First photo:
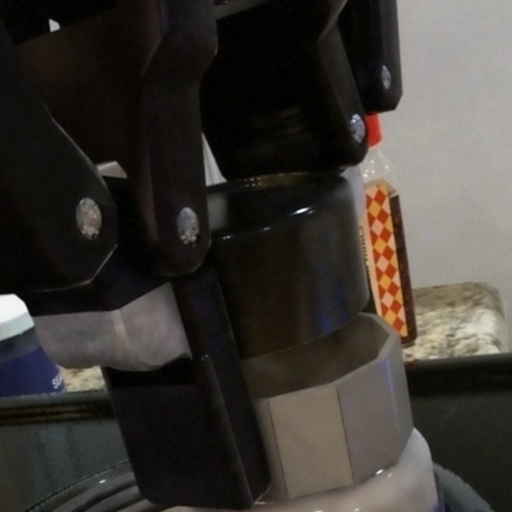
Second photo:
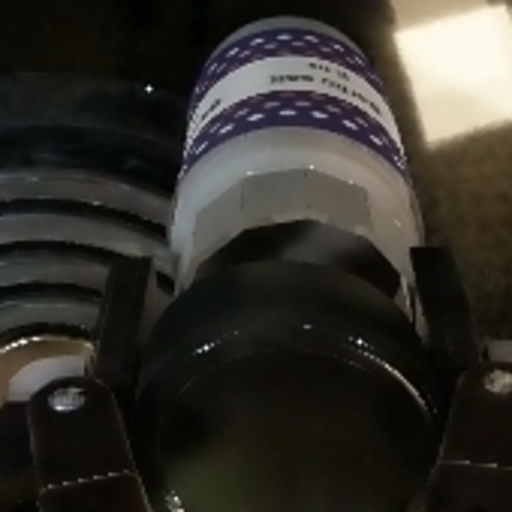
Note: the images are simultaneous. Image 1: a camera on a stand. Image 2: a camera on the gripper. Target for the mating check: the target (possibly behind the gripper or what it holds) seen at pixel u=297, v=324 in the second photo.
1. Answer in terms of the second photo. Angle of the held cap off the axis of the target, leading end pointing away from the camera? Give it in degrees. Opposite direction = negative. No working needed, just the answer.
+1
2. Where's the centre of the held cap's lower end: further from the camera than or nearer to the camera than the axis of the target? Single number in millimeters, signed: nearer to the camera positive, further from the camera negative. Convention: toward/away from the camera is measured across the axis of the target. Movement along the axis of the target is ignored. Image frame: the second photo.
-8.1
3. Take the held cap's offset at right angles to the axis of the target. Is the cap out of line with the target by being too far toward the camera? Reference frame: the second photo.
No
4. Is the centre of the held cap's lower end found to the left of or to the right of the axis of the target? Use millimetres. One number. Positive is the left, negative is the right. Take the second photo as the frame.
+2.4
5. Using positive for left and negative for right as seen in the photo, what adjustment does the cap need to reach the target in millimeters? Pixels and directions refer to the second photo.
-2.4 mm
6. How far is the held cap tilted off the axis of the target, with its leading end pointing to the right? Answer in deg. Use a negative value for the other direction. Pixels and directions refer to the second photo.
-1
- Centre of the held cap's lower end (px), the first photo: x=237, y=321
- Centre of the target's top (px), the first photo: x=277, y=351
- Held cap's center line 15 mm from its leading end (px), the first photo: x=219, y=238
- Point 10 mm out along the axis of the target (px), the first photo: x=265, y=295
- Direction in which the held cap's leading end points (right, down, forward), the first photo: [0.23, 0.91, 0.34]
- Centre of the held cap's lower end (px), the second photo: x=283, y=383
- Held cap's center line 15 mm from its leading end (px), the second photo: x=285, y=439
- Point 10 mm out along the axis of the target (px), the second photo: x=298, y=357
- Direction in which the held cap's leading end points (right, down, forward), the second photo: [-0.04, -0.31, 0.95]
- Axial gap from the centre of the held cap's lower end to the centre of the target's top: 4.5 mm
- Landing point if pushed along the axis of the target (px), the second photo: x=283, y=368
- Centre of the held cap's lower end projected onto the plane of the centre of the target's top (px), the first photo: x=242, y=345
